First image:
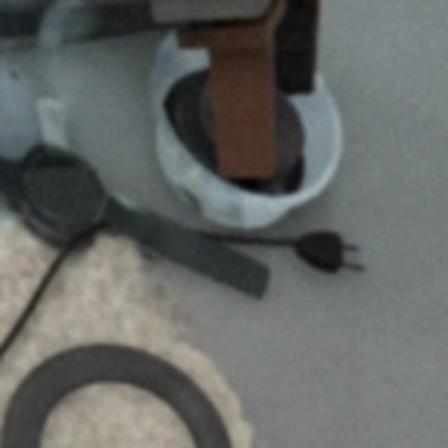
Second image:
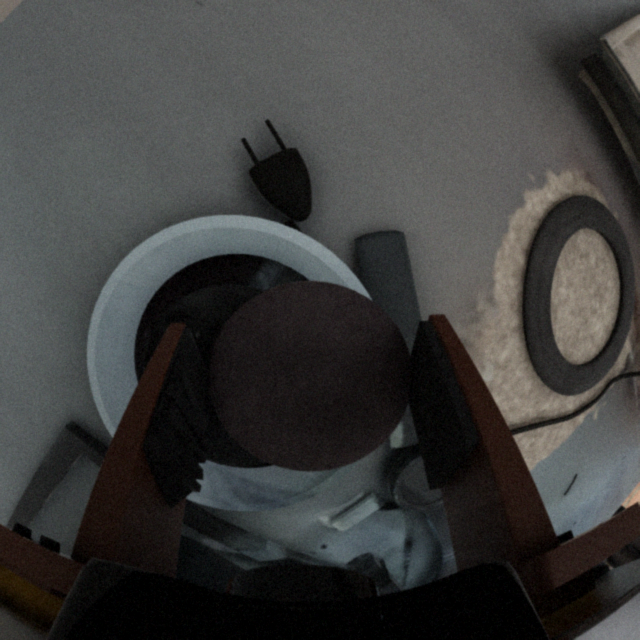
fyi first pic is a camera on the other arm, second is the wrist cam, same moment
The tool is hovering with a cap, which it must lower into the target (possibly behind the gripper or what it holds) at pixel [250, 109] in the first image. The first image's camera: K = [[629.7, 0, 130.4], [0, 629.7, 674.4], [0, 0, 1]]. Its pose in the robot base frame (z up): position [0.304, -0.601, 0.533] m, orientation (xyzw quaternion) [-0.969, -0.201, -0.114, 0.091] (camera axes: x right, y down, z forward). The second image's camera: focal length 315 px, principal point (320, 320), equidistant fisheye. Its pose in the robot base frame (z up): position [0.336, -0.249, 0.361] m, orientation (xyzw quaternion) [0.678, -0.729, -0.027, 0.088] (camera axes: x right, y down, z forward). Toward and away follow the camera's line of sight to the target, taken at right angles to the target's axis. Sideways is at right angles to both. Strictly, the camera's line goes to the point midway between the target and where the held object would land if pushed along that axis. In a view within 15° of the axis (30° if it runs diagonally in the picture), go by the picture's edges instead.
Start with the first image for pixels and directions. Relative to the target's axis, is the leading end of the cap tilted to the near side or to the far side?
Near side

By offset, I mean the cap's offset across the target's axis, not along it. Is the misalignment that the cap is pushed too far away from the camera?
No
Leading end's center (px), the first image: (251, 127)
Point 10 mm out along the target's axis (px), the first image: (259, 90)
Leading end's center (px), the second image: (310, 382)
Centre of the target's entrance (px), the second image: (226, 387)
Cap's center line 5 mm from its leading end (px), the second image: (310, 389)
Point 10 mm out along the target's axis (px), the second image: (220, 399)
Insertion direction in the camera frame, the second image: [-0.09, -0.16, 0.98]
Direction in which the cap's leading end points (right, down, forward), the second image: [-0.03, -0.17, 0.99]
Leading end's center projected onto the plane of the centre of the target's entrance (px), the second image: (307, 368)
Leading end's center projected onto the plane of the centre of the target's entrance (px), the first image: (240, 150)
